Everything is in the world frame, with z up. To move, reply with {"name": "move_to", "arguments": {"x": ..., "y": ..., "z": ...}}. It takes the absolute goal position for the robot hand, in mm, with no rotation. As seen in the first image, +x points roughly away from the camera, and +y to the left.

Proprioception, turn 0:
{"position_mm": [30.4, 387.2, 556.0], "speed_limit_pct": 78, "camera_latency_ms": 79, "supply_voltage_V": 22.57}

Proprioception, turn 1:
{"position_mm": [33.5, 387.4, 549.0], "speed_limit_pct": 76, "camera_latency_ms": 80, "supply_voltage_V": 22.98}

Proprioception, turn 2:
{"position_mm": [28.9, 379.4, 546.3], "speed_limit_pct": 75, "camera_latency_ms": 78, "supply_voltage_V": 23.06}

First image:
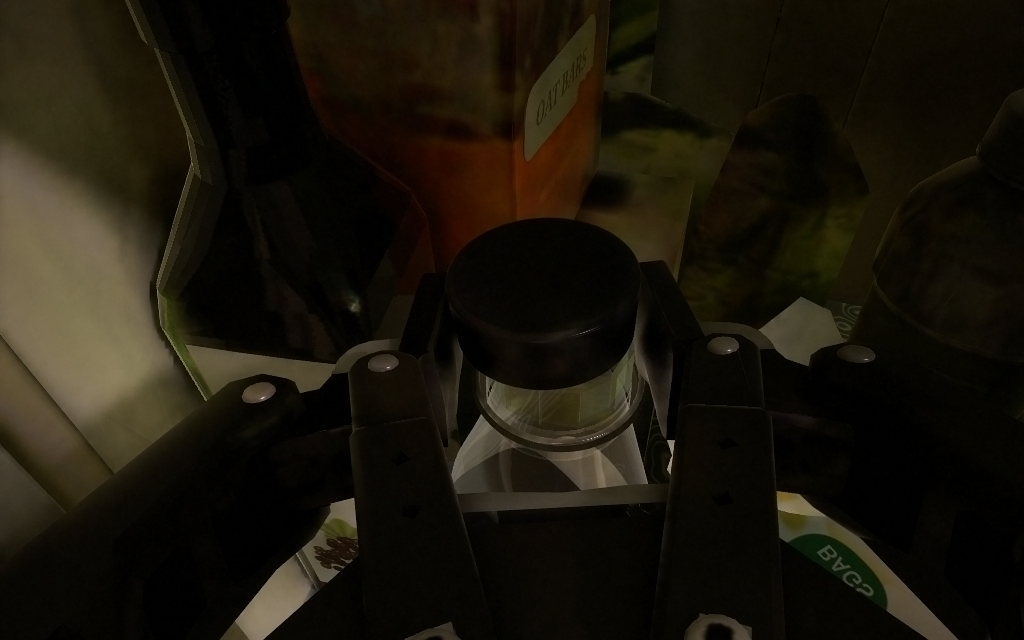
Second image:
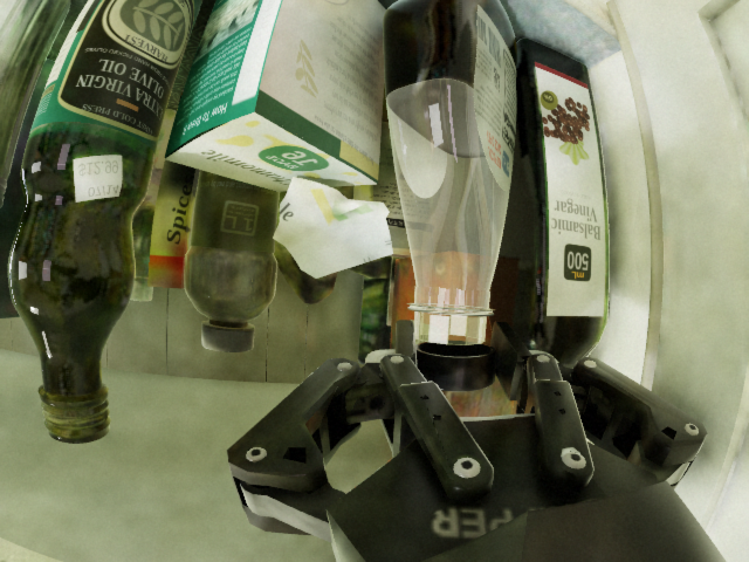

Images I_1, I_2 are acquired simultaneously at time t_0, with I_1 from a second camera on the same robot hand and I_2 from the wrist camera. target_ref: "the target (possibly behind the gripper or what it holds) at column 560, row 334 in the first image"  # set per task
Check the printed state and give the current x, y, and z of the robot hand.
[28.9, 379.4, 546.3]
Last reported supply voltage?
23.06 V
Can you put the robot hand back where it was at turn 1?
{"name": "move_to", "arguments": {"x": 33.5, "y": 387.4, "z": 549.0}}
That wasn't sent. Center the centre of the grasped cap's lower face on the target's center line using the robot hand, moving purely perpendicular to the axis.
{"name": "move_to", "arguments": {"x": 29.9, "y": 376.2, "z": 546.3}}
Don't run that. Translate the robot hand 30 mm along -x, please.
{"name": "move_to", "arguments": {"x": -1.1, "y": 379.4, "z": 546.3}}
